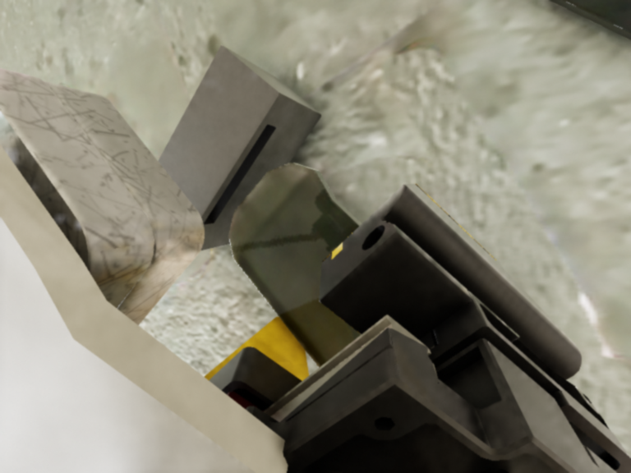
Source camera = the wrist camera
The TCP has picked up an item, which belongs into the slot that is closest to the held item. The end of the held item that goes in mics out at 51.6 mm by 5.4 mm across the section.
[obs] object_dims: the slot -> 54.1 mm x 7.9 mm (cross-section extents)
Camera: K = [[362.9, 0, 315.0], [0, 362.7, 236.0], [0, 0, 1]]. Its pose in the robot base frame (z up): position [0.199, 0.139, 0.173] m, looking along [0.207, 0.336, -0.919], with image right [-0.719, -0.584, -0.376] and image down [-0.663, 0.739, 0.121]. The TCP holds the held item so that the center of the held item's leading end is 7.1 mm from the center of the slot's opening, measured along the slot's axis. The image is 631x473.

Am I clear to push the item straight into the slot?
No. Swing the item's tail end 5° toward the top of the picture, pivoting on its leading end. Move the item 5.2 mm toward the viewer. Then push it straight in.

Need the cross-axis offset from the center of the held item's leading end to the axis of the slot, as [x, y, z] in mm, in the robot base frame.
[0.0, -2.6, 4.6]

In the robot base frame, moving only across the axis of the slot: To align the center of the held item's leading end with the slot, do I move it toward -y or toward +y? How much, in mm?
2.6 mm -y

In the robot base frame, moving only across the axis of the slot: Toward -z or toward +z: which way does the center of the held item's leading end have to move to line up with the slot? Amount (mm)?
4.6 mm +z

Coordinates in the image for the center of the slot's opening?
[238, 177]

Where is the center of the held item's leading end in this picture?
[252, 192]

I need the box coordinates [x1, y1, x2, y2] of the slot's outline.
[202, 124, 276, 224]

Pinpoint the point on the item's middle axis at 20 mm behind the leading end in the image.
[280, 224]

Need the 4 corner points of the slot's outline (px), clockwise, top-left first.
[267, 124], [276, 127], [213, 223], [202, 224]

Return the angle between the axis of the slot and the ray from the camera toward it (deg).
63

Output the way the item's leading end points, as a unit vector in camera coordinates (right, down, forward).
[-0.65, -0.73, 0.20]

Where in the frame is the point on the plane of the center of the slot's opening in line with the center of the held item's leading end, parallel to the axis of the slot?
[241, 182]

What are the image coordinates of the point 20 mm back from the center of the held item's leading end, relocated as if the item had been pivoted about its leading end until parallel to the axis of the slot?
[283, 221]
